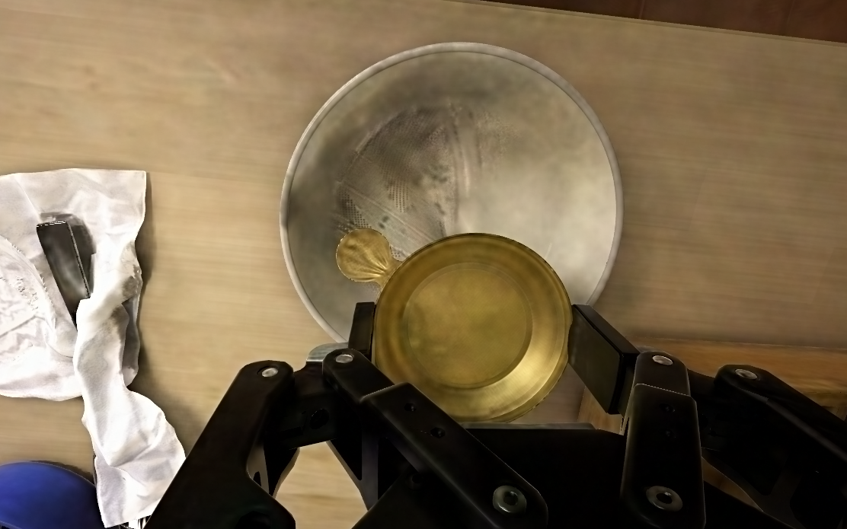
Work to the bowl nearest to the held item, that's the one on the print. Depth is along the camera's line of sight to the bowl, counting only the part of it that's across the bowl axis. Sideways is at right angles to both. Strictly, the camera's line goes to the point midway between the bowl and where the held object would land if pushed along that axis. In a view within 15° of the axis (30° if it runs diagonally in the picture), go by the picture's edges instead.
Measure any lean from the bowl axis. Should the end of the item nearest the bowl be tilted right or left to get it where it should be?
right
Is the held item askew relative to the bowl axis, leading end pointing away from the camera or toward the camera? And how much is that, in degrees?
Away, 6.1 degrees
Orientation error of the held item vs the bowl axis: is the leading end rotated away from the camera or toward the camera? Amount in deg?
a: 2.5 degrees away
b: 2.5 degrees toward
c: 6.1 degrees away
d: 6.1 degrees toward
c
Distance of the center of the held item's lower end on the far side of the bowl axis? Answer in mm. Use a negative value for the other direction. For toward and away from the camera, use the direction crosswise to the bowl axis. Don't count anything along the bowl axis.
31
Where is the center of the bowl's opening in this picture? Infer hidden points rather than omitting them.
[453, 232]
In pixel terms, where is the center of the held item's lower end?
[467, 326]
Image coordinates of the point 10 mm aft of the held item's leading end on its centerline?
[472, 334]
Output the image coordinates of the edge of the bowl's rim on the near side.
[369, 75]
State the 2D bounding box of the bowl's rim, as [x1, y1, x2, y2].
[287, 51, 617, 376]
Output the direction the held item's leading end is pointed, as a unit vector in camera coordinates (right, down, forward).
[-0.02, -0.15, 0.99]
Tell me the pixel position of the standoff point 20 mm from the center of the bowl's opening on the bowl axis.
[461, 242]
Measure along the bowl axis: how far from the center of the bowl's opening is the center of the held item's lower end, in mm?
Can't tell exactly when looking along the axis: roughly 16 to 35 mm. A side view would help.
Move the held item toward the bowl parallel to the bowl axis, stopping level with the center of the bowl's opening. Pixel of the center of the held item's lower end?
[458, 307]
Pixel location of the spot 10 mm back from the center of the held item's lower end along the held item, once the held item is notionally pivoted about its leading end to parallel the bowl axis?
[471, 337]
